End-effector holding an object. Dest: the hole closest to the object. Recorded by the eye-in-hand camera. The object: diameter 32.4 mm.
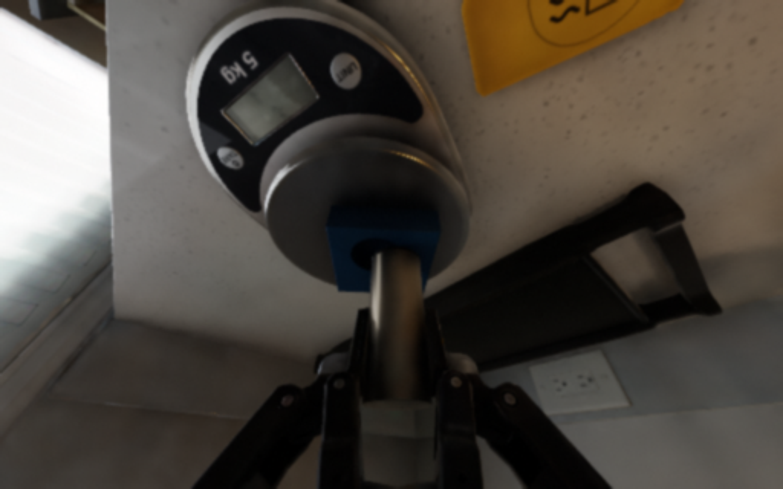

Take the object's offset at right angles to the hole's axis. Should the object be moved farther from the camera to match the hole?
No

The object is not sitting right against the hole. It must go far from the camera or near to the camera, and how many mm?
Near to the camera, by 3.0 mm.

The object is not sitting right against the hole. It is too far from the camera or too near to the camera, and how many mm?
Too far from the camera, by 3.0 mm.

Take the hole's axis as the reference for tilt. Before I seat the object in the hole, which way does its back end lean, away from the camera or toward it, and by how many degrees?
Away from the camera, by 2 degrees.

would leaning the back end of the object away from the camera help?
no

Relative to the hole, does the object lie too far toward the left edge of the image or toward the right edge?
It lies too far toward the right edge.

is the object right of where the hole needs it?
yes

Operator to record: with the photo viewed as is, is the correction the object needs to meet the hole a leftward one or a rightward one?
Leftward
